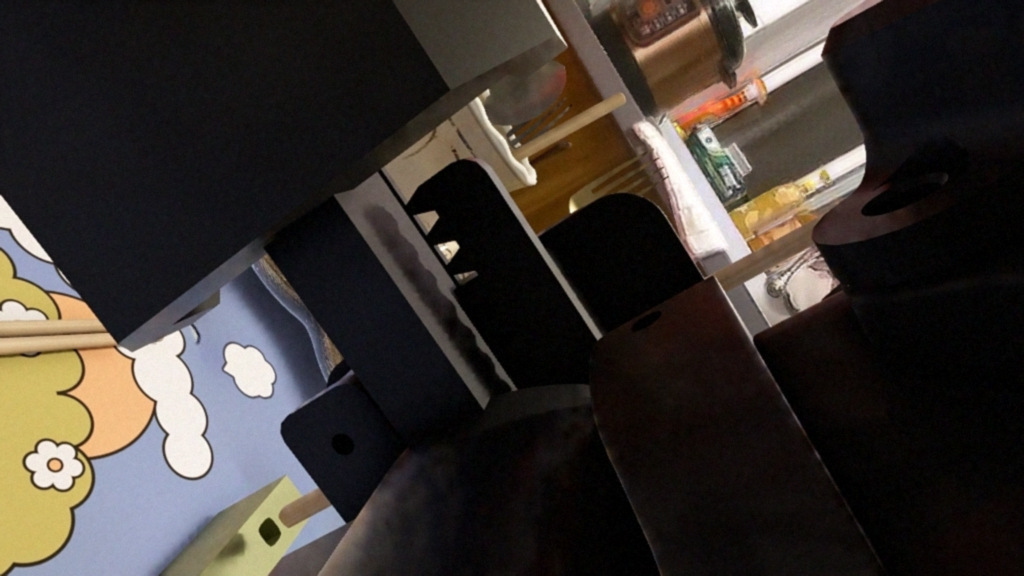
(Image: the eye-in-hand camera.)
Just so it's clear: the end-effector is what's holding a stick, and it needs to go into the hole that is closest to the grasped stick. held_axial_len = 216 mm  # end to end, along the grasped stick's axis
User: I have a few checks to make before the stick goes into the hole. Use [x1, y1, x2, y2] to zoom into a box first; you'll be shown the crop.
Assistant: [170, 396, 350, 576]
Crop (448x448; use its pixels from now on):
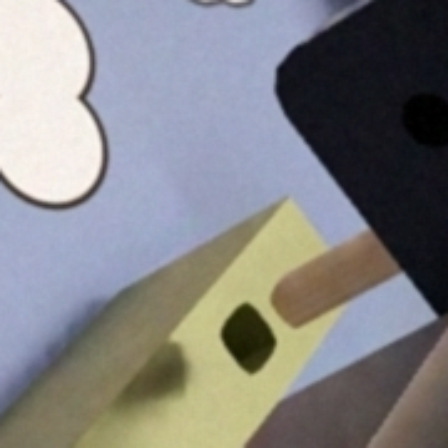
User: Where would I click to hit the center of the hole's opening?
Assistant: (249,338)
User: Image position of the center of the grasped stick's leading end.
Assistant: (289,302)
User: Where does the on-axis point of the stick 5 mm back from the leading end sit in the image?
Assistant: (316,287)
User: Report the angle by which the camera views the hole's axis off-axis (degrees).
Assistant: 48°
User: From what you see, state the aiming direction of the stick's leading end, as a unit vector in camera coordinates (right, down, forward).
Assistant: [-0.81, 0.49, 0.31]
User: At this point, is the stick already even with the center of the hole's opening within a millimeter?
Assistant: no
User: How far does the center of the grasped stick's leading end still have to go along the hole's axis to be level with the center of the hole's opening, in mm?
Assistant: 17.3 mm
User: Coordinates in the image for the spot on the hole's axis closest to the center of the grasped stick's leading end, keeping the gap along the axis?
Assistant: (343,286)
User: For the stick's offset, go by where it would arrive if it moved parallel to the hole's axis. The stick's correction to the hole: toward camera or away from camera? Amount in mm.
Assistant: Away from camera, 10.6 mm.
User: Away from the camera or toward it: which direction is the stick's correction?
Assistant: Away from the camera.
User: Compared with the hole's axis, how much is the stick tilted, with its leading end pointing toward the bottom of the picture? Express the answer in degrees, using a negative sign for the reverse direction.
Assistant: 0
